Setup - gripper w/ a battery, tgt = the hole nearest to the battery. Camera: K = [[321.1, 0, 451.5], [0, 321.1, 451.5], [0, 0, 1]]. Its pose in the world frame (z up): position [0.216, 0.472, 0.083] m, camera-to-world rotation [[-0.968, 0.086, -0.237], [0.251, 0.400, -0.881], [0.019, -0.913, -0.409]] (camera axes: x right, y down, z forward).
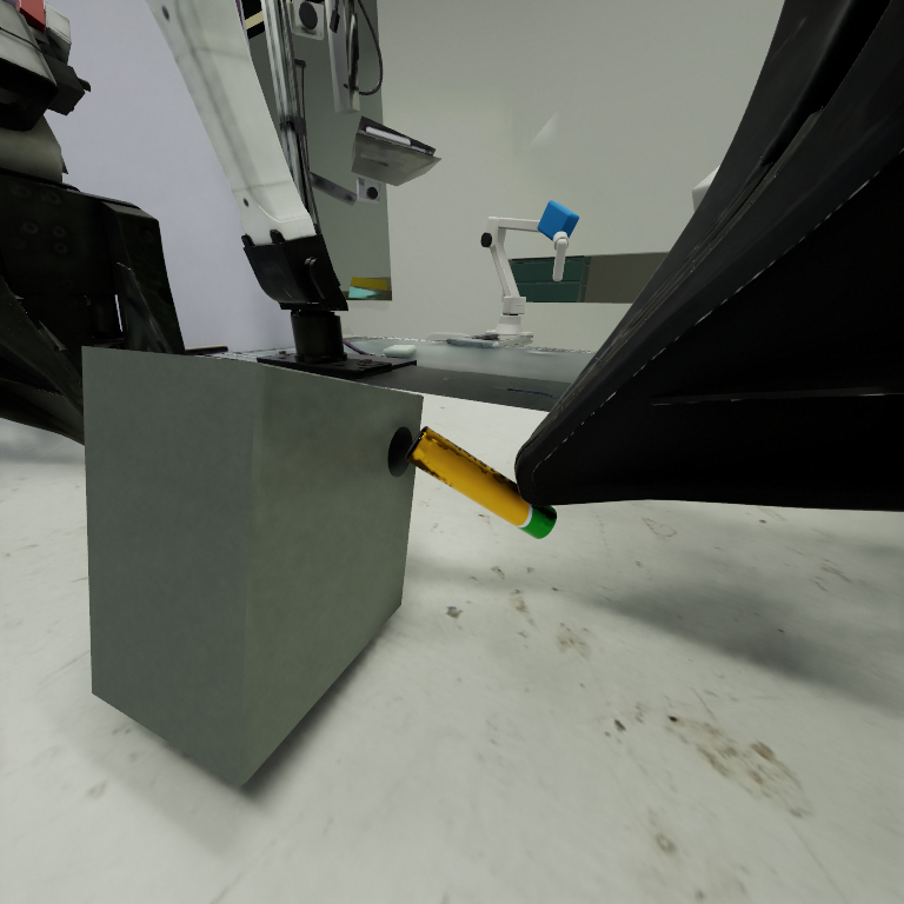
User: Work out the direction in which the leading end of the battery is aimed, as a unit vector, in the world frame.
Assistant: [0.80, -0.25, 0.54]

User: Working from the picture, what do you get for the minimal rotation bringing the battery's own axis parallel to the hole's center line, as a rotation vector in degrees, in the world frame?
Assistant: [19, 28, -15]

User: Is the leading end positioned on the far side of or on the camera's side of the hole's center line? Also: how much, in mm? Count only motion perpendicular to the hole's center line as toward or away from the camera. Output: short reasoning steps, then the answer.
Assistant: Leading end at (414, 442), hole at (401, 452)
Gap along the axis ≈ 2.7 mm
Pushed straight in, it lands at (404, 440)
Its miss has a component of 1.6 px away from the camera
Scale that way ≈ 1.77 px/mm
Offset = 1.6 / 1.77 = 0.9 mm
Answer: 0.9 mm to the far side

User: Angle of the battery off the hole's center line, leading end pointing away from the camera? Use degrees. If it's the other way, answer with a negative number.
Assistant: -30

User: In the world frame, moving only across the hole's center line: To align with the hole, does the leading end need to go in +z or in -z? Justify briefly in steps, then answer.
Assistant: Move down in the image ≈ 3.1 mm, along [0.25, 0.36, -0.90]
Move away from the camera ≈ -0.9 mm, along [-0.51, -0.74, -0.44]
z: 3.1 × -0.9 + -0.9 × -0.44 = -2.4 mm
Answer: -z

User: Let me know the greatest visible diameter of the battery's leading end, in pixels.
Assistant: 40

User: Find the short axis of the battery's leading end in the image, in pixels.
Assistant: 3

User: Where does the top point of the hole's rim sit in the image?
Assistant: (405, 426)

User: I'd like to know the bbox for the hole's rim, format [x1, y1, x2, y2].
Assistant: [387, 426, 412, 477]

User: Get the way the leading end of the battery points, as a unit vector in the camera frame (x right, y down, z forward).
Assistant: [-0.83, -0.53, -0.19]

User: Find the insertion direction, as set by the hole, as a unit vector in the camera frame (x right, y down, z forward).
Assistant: [-0.94, -0.16, 0.30]
